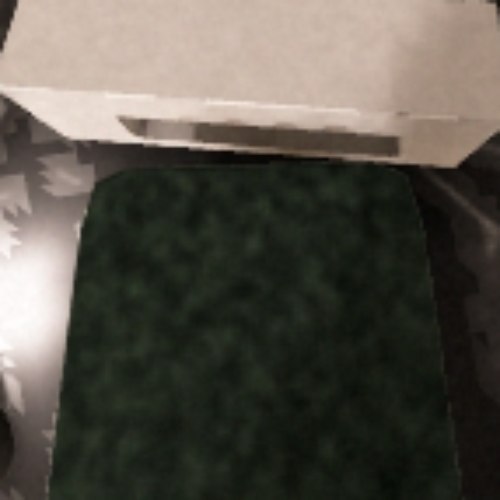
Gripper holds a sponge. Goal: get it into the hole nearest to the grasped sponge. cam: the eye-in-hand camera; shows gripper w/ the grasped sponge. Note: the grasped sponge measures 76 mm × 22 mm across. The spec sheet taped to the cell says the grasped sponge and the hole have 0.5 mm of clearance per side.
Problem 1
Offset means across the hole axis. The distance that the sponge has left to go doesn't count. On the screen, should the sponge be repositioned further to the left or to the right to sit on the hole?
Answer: It should be repositioned further to the right.
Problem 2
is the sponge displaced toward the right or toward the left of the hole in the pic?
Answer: toward the left
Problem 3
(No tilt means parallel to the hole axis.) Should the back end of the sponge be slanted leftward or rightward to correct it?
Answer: It should be slanted leftward.
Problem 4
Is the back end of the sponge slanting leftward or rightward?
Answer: It slants rightward.
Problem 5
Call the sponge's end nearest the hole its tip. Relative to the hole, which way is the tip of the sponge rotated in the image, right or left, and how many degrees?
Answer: Left, 6 degrees
